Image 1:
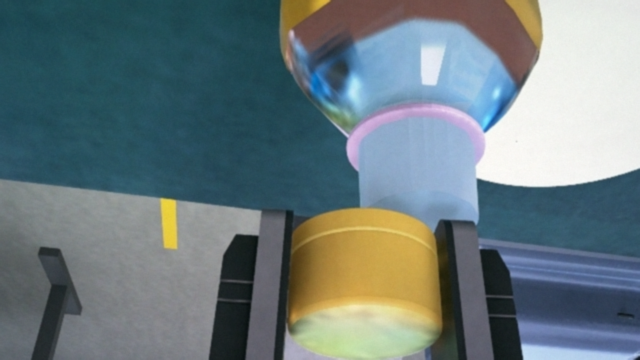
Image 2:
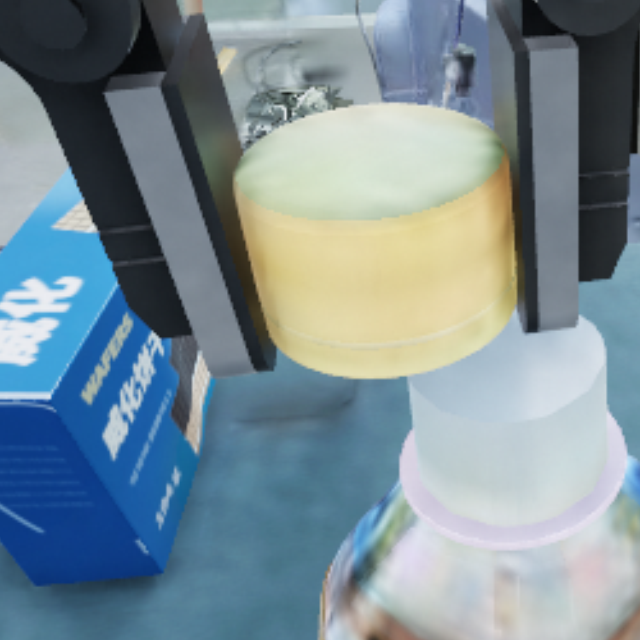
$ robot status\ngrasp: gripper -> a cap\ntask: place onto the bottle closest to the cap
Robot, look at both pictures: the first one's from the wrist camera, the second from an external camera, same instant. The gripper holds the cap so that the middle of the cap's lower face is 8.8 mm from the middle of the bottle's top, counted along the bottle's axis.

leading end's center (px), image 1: (362, 244)
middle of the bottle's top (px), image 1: (419, 220)
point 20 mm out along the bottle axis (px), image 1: (423, 301)
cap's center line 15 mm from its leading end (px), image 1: (363, 308)
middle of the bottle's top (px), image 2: (506, 354)
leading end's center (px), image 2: (394, 302)
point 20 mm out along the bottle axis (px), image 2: (494, 227)
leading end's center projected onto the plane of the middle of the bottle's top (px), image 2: (404, 354)
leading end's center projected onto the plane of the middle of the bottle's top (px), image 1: (362, 210)
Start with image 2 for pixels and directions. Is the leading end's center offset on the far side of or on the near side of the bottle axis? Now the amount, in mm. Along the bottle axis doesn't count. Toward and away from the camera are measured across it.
3 mm to the far side
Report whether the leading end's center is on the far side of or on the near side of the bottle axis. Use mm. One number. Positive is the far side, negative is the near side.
3
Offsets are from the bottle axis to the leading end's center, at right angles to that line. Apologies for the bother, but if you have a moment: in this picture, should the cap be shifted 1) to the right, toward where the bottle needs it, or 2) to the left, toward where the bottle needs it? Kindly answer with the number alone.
1
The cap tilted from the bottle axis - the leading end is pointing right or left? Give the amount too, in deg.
1° left
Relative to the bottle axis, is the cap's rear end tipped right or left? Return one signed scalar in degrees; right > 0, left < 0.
1
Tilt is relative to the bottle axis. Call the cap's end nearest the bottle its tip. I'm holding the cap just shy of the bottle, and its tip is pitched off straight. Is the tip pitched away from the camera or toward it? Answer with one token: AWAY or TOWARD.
TOWARD
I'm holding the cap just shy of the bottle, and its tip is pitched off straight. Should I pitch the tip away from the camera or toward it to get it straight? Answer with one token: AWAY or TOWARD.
AWAY
